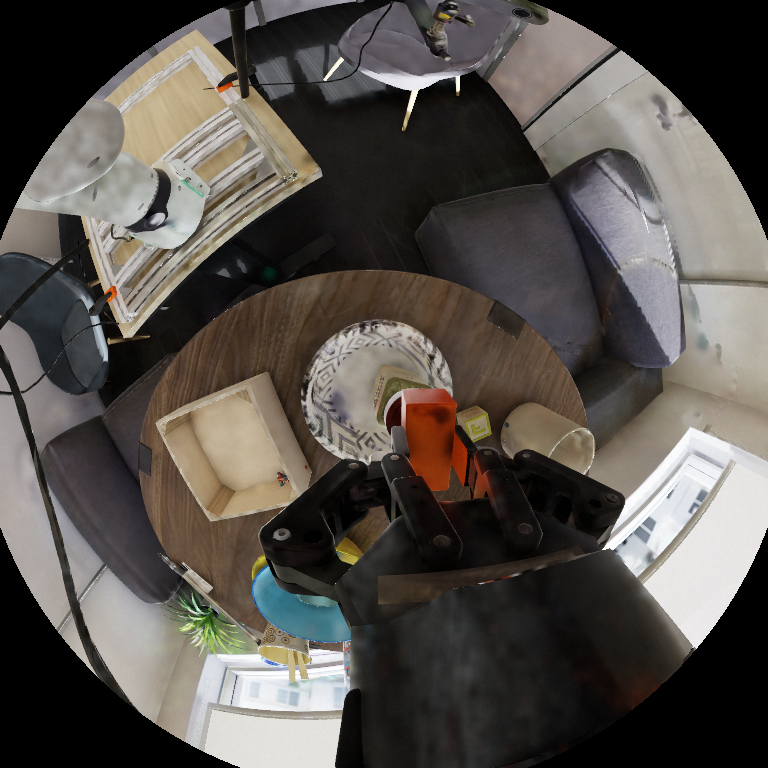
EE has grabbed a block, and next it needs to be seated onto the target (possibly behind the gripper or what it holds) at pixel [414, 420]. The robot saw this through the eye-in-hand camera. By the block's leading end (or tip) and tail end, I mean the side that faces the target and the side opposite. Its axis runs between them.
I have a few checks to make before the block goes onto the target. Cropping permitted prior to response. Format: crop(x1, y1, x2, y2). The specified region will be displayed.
crop(360, 350, 490, 480)
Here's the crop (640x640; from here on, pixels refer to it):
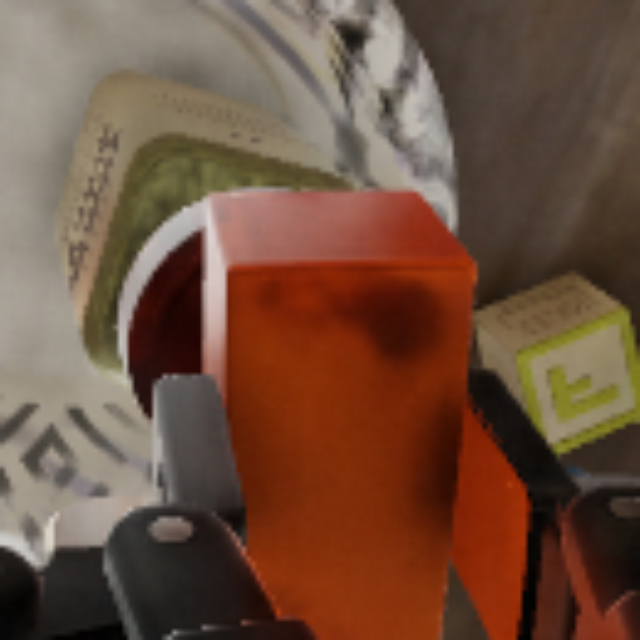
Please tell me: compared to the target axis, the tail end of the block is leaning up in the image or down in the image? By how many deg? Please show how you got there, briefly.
Leading end at (306, 396)
20 mm back along its center line: (329, 464)
If it were straight, that would be at (343, 456)
The difference has a component of 7.7 px down in the image
At about 7.33 px/mm, that's 7.7 / 7.33 = 1.1 mm
Its tail end leans asin(1.1 / 20) = 3° that way, so its leading end points up in the image
Answer: Down, 3°
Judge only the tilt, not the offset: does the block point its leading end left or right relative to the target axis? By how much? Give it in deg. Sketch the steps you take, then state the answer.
Leading end at (306, 396)
20 mm back along its center line: (329, 464)
If it were straight, that would be at (343, 456)
The difference has a component of 13.3 px left
At about 7.83 px/mm, that's 13.3 / 7.83 = 1.7 mm
Its tail end leans asin(1.7 / 20) = 5° that way, so its leading end points right
Answer: Right, 5°
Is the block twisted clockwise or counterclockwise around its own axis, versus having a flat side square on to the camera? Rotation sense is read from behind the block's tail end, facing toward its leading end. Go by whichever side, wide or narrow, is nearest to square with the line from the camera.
Clockwise
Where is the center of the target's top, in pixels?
(270, 345)
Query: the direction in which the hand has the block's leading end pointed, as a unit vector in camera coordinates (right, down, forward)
[-0.02, -0.27, 0.96]
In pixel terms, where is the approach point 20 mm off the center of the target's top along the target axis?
(300, 395)
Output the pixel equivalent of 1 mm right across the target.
6.5
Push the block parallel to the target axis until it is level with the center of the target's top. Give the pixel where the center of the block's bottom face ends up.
(274, 345)
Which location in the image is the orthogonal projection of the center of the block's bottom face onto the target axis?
(301, 396)
